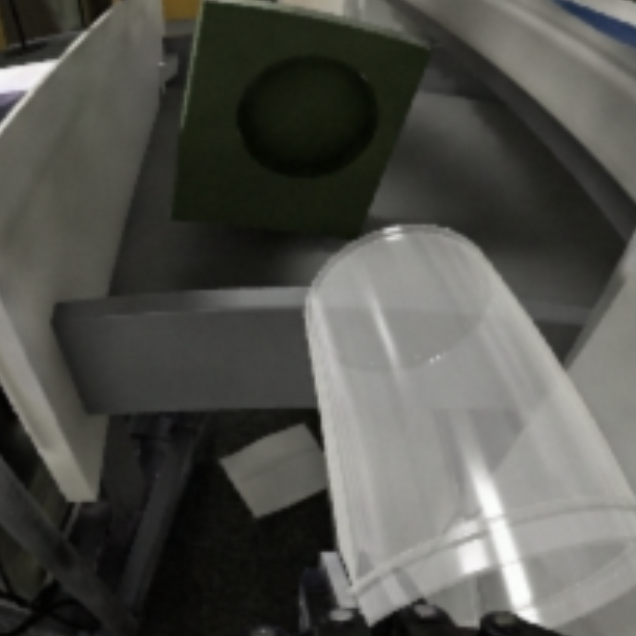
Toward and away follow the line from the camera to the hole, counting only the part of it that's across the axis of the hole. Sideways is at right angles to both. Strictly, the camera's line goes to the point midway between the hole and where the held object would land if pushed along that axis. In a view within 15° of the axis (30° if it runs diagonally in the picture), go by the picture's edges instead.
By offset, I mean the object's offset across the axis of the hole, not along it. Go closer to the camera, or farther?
Closer.

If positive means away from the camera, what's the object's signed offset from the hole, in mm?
+17.4 mm

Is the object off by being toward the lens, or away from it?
Away from the lens, 17.4 mm.
